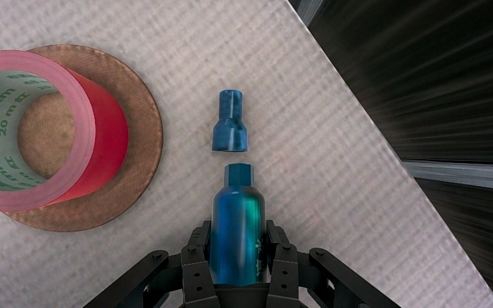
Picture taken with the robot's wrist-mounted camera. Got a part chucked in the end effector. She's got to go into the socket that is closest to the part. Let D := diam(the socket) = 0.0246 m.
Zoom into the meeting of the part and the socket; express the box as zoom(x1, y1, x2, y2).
zoom(170, 120, 310, 260)
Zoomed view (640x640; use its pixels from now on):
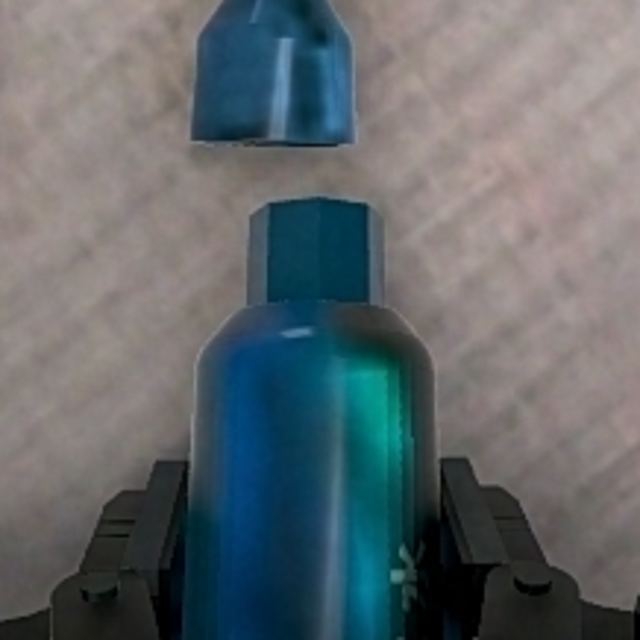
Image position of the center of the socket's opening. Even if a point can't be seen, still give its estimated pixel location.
(273, 144)
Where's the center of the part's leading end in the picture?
(316, 217)
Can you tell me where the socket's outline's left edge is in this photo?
(201, 143)
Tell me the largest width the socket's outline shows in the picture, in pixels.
142
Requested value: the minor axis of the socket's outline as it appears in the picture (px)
3
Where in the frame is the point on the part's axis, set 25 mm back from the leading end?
(315, 361)
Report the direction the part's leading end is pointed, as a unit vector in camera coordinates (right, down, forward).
[0.00, -0.94, 0.34]
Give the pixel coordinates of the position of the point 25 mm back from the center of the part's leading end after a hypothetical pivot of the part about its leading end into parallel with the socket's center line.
(314, 360)
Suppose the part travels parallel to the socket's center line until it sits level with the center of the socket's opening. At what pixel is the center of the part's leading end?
(317, 145)
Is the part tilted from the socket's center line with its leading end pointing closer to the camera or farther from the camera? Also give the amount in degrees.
20° farther
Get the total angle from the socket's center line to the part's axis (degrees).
20
